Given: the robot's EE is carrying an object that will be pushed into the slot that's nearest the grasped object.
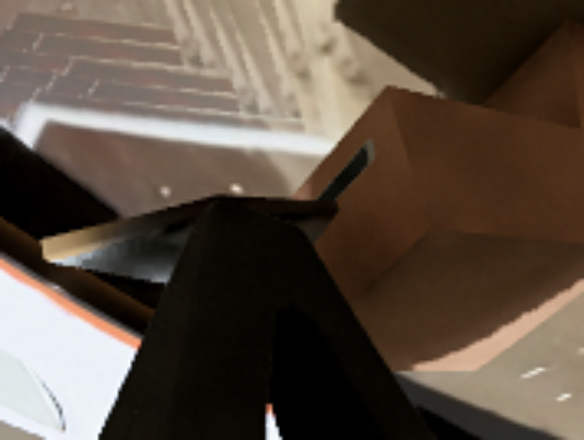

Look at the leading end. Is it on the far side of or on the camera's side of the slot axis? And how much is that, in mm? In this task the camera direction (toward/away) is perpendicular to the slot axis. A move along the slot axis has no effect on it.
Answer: Camera's side, 4.1 mm

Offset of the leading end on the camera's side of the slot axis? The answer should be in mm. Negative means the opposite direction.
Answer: 4.1

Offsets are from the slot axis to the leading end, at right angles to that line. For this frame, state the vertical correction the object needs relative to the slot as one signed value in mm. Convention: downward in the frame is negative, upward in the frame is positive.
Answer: +5.4 mm

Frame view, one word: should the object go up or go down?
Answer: up

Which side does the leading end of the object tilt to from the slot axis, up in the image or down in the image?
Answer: Up

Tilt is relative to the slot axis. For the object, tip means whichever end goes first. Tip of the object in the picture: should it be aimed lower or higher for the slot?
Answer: lower

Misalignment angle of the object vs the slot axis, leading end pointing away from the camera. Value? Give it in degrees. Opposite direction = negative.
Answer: 5.1

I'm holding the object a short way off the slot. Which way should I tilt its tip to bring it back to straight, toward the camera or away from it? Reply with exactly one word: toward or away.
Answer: toward

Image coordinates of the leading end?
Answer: (319, 238)

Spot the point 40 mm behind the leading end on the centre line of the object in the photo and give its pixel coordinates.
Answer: (51, 252)

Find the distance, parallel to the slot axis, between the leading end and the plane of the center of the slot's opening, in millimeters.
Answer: 2.2 mm

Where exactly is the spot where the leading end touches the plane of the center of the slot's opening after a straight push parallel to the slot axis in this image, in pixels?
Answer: (332, 240)
